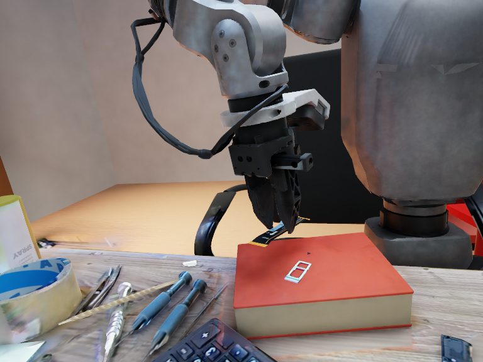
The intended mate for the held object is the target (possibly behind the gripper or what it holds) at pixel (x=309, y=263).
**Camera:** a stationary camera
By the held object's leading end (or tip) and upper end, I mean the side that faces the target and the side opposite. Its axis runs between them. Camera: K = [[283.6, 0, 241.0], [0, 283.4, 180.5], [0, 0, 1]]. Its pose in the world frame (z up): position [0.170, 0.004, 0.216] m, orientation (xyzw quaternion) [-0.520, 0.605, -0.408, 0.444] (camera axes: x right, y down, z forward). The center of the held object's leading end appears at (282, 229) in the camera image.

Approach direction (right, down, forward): [0.11, 0.96, 0.27]
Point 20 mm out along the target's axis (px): (308, 246)
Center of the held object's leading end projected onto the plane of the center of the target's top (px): (285, 263)

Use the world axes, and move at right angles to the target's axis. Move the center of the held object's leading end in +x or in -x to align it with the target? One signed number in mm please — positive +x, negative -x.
-5.2

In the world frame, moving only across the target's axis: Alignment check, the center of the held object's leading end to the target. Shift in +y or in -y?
-y

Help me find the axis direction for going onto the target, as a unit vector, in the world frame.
[0.00, 0.00, -1.00]

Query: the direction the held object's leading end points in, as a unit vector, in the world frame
[-0.07, 0.06, -1.00]

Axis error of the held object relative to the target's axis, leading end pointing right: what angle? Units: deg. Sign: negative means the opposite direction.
-2

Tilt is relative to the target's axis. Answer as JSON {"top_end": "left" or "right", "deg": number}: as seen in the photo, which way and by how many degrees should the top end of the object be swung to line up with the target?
{"top_end": "left", "deg": 2}

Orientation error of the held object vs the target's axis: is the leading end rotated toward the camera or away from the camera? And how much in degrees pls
5 degrees toward
